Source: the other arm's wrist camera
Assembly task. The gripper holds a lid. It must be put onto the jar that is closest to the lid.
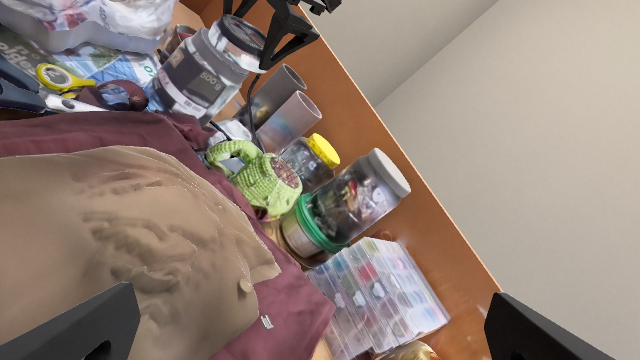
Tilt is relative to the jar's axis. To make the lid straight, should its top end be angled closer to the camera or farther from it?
It should be angled farther from the camera.
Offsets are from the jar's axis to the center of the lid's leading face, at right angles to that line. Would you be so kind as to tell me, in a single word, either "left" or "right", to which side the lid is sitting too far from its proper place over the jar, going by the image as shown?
right
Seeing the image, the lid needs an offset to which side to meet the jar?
The left
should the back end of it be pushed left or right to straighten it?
right
